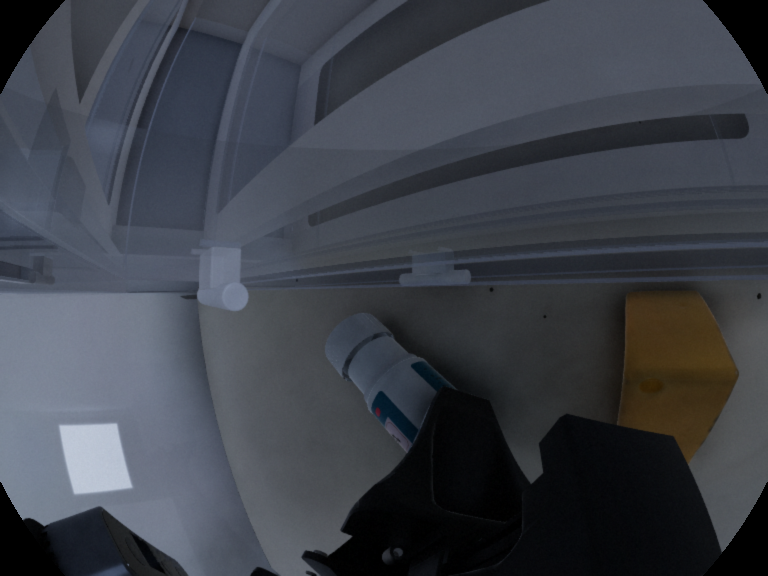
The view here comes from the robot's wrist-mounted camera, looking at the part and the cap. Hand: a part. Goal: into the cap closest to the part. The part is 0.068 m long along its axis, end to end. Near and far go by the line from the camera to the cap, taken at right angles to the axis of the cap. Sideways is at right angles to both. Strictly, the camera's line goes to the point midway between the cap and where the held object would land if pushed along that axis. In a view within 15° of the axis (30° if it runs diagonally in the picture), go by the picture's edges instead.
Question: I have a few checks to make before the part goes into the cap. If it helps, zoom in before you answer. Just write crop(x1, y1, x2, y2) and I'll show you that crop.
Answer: crop(330, 280, 470, 420)
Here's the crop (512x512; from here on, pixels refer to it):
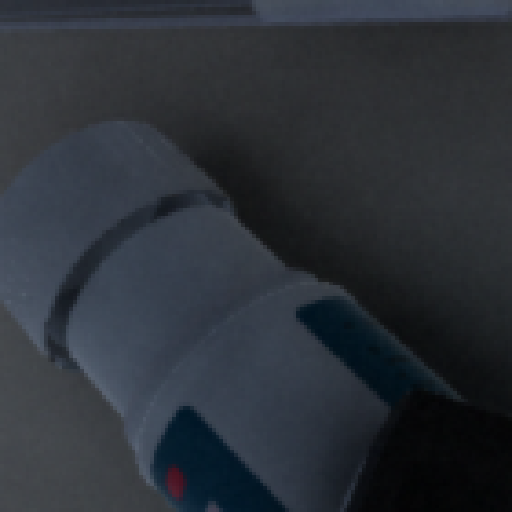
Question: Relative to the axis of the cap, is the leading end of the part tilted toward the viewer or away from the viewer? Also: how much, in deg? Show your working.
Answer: If it were straight, the part would be seen about 60° from end-on
It's seen about 59° from end-on
Its back end leans 60 - 59 = 1° toward the viewer, so its leading end points away from the viewer
=> 1 degree away
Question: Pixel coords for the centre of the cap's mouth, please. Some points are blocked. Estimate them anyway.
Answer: (145, 286)
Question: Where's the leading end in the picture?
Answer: (157, 291)
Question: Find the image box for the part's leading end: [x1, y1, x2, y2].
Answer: [67, 205, 240, 370]
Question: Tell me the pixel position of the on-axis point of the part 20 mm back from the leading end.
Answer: (245, 384)
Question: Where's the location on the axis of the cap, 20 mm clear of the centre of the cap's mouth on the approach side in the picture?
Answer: (232, 377)
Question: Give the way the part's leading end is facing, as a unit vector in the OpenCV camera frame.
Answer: [-0.61, -0.49, 0.62]
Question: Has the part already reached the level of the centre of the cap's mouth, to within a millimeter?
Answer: no
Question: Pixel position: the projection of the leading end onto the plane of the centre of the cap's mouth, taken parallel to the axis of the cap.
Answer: (145, 278)
